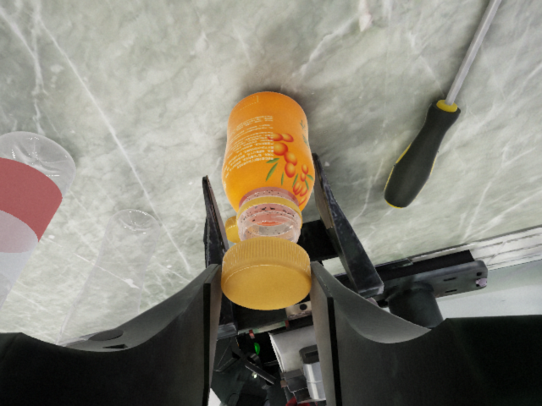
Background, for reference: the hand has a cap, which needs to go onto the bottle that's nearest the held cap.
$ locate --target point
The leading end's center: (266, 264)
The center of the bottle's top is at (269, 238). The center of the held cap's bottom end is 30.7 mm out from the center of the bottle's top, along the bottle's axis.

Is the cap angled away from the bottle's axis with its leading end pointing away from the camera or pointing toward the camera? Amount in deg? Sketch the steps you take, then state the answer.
Leading end at (266, 264)
10 mm back along its center line: (266, 283)
If it were straight, that would be at (266, 284)
The difference has a component of 0.9 px toward the camera
At about 1.05 px/mm, that's 0.9 / 1.05 = 0.9 mm
Its tail end leans asin(0.9 / 10) = 5° that way, so its leading end points away from the camera
Final answer: 5° away

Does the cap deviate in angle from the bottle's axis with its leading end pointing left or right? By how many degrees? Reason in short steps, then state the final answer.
Leading end at (266, 264)
10 mm back along its center line: (266, 283)
If it were straight, that would be at (266, 284)
The difference has a component of 0.2 px left
At about 2.26 px/mm, that's 0.2 / 2.26 = 0.1 mm
Its tail end leans asin(0.1 / 10) = 1° that way, so its leading end points right
Final answer: 1° right

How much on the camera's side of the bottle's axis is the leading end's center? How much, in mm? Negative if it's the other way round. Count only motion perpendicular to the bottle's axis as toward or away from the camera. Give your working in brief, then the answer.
Leading end at (266, 264), bottle at (269, 238)
Gap along the axis ≈ 30.7 mm
Pushed straight on, it lands at (265, 213)
Its miss has a component of 24.7 px toward the camera
Scale that way ≈ 1.08 px/mm
Offset = 24.7 / 1.08 = 22.9 mm
Final answer: 22.9

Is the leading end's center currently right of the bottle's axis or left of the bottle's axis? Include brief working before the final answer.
Leading end at (266, 264), bottle at (269, 238)
Gap along the axis ≈ 30.7 mm
Pushed straight on, it lands at (265, 213)
Its miss has a component of 3.4 px left
Scale that way ≈ 1.79 px/mm
Offset = 3.4 / 1.79 = 1.9 mm
Final answer: left
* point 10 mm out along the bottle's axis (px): (269, 252)
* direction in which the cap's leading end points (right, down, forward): [-0.01, -0.69, 0.72]
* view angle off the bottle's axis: 55°
